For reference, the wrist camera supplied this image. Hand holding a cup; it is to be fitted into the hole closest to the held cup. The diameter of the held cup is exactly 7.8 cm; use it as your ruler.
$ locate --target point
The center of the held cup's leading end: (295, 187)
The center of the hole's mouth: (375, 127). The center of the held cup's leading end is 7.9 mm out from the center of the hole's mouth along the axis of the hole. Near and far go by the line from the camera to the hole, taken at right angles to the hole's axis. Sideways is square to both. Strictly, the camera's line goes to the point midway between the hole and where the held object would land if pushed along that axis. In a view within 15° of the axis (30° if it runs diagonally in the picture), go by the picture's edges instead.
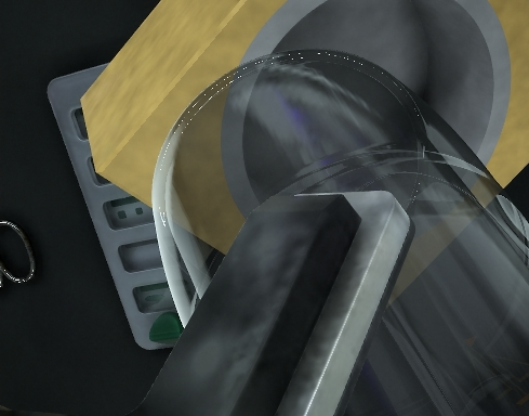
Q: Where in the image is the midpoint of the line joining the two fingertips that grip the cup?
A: (453, 293)
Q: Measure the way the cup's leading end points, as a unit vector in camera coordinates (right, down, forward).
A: [-0.26, -0.51, 0.82]
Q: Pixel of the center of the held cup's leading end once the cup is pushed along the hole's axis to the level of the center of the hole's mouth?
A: (285, 175)
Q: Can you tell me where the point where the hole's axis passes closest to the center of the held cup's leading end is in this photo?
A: (388, 137)
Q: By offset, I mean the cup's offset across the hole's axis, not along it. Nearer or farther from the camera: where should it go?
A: farther
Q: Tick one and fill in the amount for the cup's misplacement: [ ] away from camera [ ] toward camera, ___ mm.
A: Toward camera, 10.7 mm
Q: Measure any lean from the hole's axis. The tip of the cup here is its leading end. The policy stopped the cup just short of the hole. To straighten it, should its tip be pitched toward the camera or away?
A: Its tip should be pitched toward the camera.
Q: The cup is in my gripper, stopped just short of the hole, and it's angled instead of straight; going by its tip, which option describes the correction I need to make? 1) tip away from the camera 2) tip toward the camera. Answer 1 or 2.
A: 2
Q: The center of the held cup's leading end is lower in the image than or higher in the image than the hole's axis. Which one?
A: Lower
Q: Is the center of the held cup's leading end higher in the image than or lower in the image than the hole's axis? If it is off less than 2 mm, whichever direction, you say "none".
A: Lower
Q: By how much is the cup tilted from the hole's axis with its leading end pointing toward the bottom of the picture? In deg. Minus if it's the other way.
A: -5
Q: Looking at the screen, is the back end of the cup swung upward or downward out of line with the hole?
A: downward
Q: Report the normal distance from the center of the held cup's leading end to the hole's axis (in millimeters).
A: 29.5 mm
